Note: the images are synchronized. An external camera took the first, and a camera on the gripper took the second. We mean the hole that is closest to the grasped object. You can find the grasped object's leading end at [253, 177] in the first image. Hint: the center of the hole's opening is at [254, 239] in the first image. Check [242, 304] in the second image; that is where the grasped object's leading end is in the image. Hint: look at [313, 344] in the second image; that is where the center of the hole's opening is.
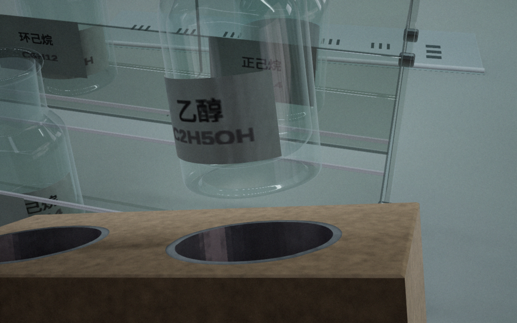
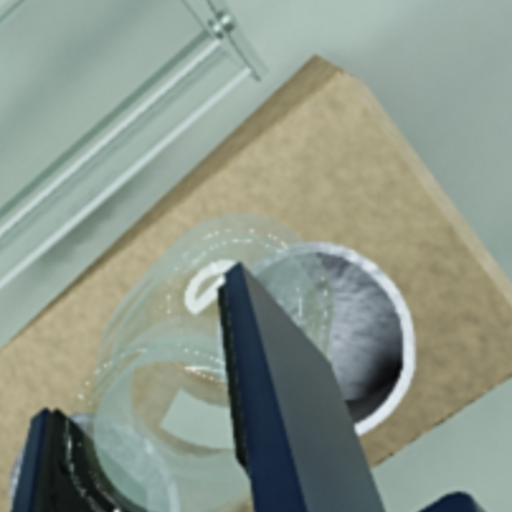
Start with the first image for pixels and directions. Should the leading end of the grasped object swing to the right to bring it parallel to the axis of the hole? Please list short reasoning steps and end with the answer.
Leading end at [253, 177]
50 mm back along its center line: [232, 14]
If it were straight, that would be at [238, 14]
The difference has a component of 6.4 px to the left
At about 3.36 px/mm, that's 6.4 / 3.36 = 1.9 mm
Its back end leans asin(1.9 / 50) = 2° that way, so its leading end points to the right
Answer: No

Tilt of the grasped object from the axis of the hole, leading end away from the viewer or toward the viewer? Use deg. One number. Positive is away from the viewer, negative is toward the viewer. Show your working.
If it were straight, the grasped object would be seen about 82° from end-on
It's seen about 74° from end-on
Its back end leans 82 - 74 = 8° toward the viewer, so its leading end points away from the viewer
Answer: 8

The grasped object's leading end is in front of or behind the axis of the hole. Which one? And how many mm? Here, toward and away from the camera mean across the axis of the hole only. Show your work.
The first image: leading end at [253, 177], hole at [254, 239]
The second image: leading end at [242, 304], hole at [313, 344]
Let g be the gap along the axis, d the offset away from the first image's camera, and s the offset to the right in the first image
s ≈ 1.4 mm
In the first image it looks 19.2 mm out along the axis: 0.97 g + 0.23 d = 19.2
In the second image it looks -18.4 mm across the axis (down is positive): -0.98 d - 0.18 s = -18.4
Solving: g = 15.4 mm, d = 18.5 mm
Answer: 18.5 mm behind
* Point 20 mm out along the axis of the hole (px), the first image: [248, 169]
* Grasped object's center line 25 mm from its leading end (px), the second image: [226, 334]
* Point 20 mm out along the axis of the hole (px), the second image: [298, 358]
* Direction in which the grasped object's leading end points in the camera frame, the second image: [0.17, -0.32, 0.93]
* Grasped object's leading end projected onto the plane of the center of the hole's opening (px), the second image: [256, 296]
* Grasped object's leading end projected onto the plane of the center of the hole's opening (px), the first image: [258, 225]

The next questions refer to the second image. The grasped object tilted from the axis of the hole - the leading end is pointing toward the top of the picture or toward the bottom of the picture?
Up

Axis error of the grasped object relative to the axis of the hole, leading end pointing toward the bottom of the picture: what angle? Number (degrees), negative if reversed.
-7
